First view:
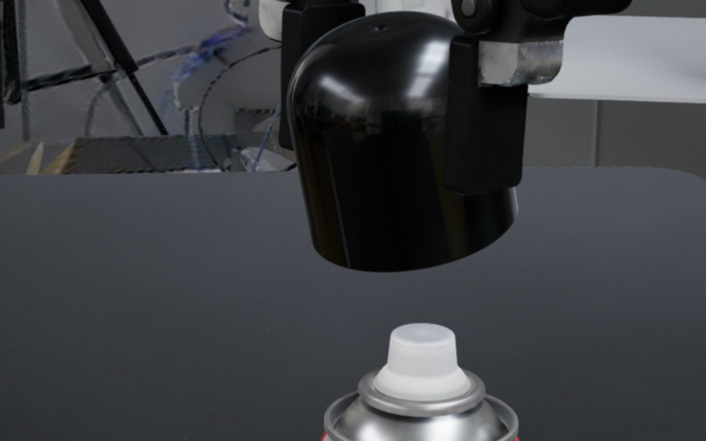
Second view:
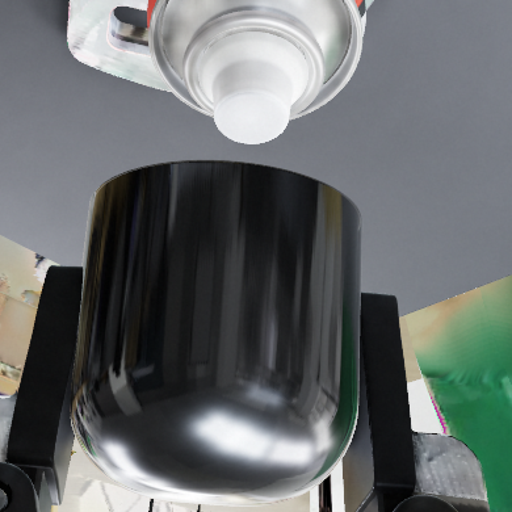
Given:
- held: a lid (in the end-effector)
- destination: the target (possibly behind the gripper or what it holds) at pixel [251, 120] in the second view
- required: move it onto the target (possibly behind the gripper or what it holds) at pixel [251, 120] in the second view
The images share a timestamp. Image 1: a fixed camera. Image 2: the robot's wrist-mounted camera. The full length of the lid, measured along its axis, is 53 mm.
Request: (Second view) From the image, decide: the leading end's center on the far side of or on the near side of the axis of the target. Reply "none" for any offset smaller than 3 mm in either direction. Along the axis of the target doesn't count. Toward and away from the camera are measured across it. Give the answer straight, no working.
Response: none

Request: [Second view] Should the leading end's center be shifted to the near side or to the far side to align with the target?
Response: Far side

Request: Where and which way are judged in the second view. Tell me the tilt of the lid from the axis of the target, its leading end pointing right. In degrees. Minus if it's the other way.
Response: +1

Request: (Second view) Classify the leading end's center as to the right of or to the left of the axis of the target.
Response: Left

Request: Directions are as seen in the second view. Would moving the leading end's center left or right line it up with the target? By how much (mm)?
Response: 4 mm right

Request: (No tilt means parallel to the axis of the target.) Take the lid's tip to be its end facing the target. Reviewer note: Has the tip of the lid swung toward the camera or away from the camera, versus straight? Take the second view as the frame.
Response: The tip has swung 15° toward the camera.

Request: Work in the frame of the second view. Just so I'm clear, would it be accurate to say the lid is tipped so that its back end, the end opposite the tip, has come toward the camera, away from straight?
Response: No
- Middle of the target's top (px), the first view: (422, 332)
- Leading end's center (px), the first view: (414, 221)
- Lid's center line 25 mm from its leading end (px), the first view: (398, 132)
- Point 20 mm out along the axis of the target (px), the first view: (424, 257)
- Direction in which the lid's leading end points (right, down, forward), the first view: [0.17, 0.88, 0.44]
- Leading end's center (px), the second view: (225, 220)
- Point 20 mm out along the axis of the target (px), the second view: (247, 191)
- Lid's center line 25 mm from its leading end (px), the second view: (215, 346)
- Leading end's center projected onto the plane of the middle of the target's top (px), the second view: (231, 116)
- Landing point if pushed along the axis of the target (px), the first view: (412, 328)
